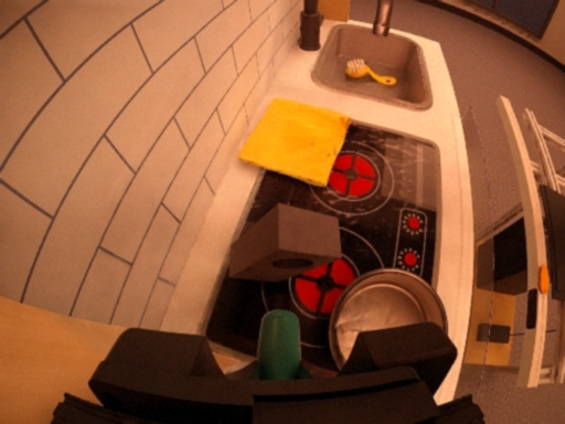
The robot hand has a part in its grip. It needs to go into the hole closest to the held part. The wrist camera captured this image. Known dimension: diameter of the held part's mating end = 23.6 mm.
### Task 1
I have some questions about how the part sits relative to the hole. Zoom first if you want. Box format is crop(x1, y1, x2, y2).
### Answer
crop(200, 240, 360, 400)
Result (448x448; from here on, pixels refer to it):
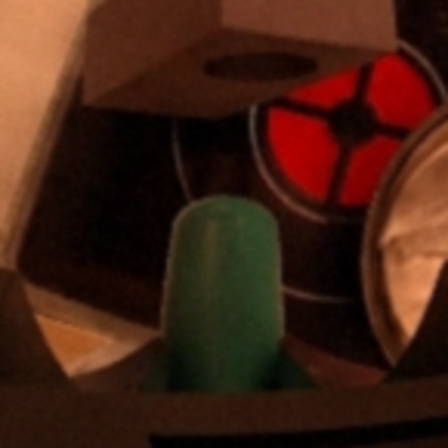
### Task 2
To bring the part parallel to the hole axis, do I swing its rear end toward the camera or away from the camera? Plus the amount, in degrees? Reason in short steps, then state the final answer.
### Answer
If it were straight, the part would be seen about 86° from end-on
It's seen about 78° from end-on
Its rear end leans 86 - 78 = 8° toward the camera, so its leading end points away from the camera
Answer: 8° away
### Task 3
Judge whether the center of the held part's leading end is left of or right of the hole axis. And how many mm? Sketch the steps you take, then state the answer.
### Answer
Leading end at x=225, y=198, hole at x=260, y=68
Gap along the axis ≈ 28.3 mm
Pushed straight in, it lands at x=224, y=74
Its miss has a component of 36.2 px left
Scale that way ≈ 4.46 px/mm
Offset = 36.2 / 4.46 = 8.1 mm
Answer: 8.1 mm left
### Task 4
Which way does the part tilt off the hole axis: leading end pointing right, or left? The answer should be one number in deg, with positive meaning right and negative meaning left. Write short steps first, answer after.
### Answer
Leading end at x=225, y=198
30 mm back along its center line: x=225, y=333
If it were straight, that would be at x=226, y=332
The difference has a component of 0.7 px left
At about 4.76 px/mm, that's 0.7 / 4.76 = 0.1 mm
Its rear end leans asin(0.1 / 30) = 0° that way
Answer: 0
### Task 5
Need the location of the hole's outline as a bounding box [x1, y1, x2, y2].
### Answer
[202, 52, 318, 81]
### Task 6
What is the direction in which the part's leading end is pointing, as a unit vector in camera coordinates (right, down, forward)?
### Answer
[0.00, -0.83, 0.55]
